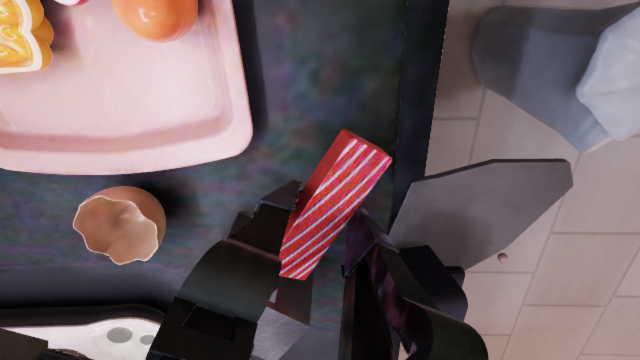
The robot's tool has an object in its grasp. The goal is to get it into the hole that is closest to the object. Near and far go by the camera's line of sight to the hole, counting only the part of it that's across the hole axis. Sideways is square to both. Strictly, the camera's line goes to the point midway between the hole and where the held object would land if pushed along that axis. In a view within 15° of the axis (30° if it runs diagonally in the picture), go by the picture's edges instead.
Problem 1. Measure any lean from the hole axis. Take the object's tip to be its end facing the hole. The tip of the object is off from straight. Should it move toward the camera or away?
away
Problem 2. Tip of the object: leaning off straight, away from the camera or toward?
Toward
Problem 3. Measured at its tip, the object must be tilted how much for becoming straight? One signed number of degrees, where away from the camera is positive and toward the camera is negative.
+8°
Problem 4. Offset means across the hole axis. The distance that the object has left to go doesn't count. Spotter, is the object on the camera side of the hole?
No
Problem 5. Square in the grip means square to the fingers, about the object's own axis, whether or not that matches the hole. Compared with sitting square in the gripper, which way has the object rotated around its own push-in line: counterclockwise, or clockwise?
It has rotated counterclockwise, by 19 degrees.
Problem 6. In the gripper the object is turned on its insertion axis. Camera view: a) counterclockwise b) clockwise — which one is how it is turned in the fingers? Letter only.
a
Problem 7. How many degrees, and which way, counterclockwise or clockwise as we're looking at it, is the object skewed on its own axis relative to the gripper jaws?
19 degrees counterclockwise
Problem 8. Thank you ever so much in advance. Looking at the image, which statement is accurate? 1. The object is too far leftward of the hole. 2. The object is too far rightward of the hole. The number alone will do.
2
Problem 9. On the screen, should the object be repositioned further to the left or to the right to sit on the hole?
It should be repositioned further to the left.
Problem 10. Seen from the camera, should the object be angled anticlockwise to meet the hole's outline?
No
